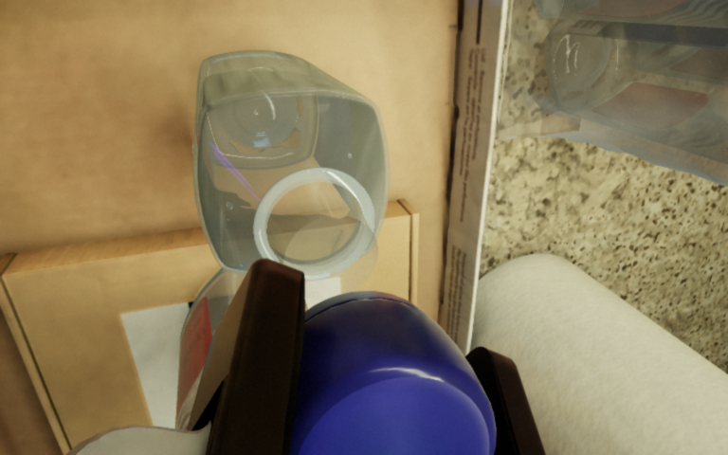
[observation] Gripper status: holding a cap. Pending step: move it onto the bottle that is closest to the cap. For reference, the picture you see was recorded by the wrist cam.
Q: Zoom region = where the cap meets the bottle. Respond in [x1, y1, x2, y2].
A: [210, 125, 540, 455]
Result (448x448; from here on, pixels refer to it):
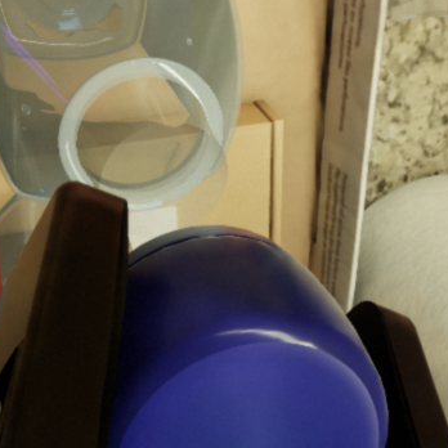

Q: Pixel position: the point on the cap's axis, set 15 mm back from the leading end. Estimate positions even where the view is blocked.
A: (231, 414)

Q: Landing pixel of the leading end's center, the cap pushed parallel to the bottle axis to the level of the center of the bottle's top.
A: (140, 191)

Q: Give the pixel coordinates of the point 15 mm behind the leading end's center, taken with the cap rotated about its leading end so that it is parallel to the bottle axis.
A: (240, 434)

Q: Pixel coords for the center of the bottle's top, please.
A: (165, 183)

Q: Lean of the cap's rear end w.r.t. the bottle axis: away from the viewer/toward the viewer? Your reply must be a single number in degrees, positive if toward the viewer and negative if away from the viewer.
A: 12

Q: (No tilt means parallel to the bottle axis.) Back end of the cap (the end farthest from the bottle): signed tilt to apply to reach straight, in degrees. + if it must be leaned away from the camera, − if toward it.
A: 12°

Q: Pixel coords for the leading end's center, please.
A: (199, 335)

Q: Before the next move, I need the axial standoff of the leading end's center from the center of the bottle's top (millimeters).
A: 36.3 mm

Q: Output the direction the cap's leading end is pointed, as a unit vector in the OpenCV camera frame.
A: [-0.23, -0.25, 0.94]
